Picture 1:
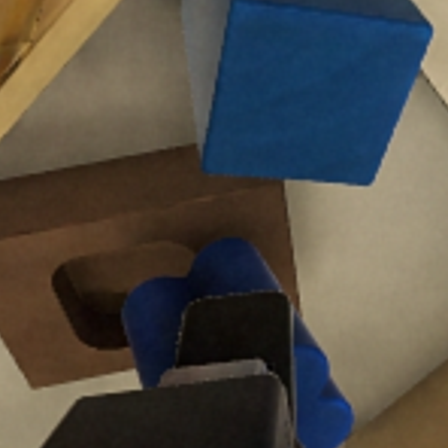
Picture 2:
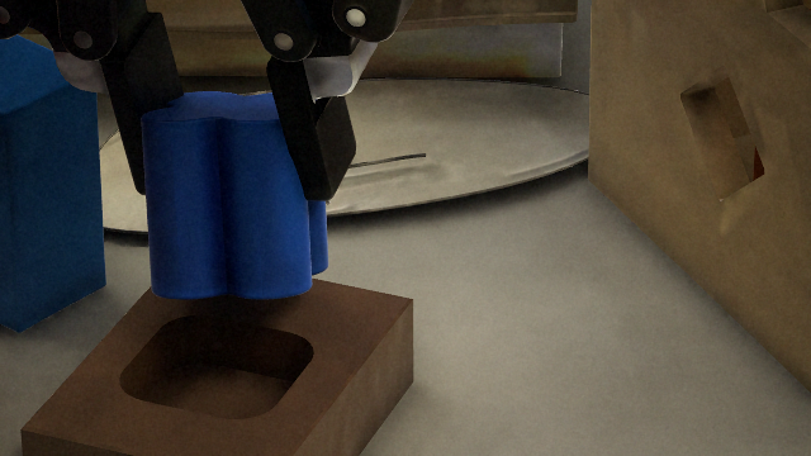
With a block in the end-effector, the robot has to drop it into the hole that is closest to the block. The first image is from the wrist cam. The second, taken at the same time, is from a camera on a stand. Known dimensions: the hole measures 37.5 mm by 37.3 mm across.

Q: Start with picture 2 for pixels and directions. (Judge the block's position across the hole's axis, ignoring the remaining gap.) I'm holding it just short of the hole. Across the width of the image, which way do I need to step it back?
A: To the left.
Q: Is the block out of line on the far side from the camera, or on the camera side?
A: On the far side from the camera, 18 mm.
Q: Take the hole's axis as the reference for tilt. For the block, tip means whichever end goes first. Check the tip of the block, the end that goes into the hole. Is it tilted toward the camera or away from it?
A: Toward the camera
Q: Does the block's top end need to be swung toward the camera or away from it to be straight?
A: The top end needs to be swung toward the camera.
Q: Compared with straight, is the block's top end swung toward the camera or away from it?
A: The top end is swung away from the camera.
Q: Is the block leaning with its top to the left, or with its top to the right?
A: Top to the left
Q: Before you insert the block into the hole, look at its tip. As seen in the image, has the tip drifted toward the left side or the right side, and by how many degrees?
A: The right side, 2 degrees
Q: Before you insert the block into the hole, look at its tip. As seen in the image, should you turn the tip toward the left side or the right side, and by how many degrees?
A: The left side, 2 degrees
